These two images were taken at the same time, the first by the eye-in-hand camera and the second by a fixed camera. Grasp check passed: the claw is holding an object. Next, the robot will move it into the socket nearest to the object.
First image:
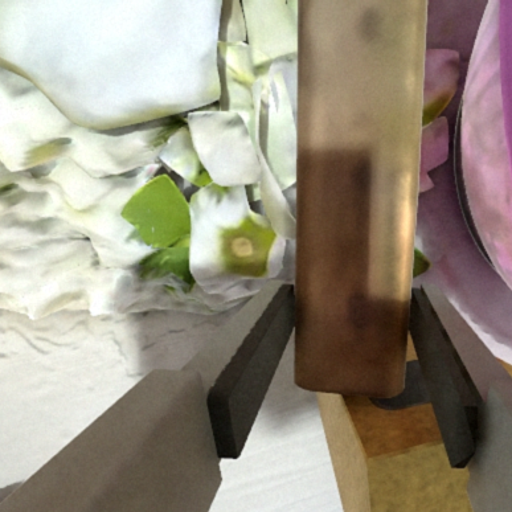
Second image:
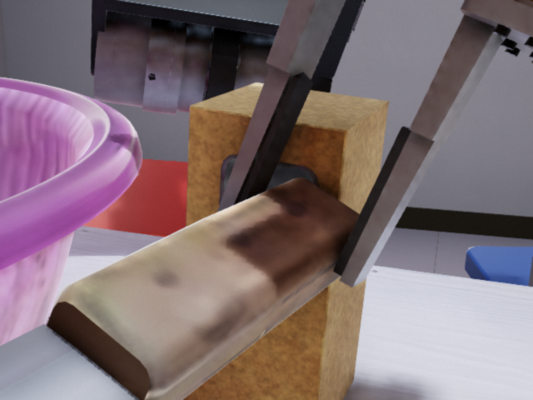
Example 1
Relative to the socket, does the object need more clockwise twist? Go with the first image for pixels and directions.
No.

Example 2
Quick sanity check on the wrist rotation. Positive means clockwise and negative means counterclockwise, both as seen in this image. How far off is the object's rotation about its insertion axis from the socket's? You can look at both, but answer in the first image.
22°

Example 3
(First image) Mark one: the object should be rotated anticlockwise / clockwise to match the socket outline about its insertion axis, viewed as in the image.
anticlockwise

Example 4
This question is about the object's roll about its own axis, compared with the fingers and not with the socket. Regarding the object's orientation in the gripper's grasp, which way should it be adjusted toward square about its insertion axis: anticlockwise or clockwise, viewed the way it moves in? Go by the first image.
Anticlockwise

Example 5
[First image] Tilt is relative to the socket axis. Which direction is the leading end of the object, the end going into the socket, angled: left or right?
left

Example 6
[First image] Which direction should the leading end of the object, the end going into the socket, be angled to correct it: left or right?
right

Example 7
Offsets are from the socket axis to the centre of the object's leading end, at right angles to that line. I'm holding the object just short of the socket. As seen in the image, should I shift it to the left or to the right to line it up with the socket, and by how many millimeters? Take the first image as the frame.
To the right, 20.7 mm
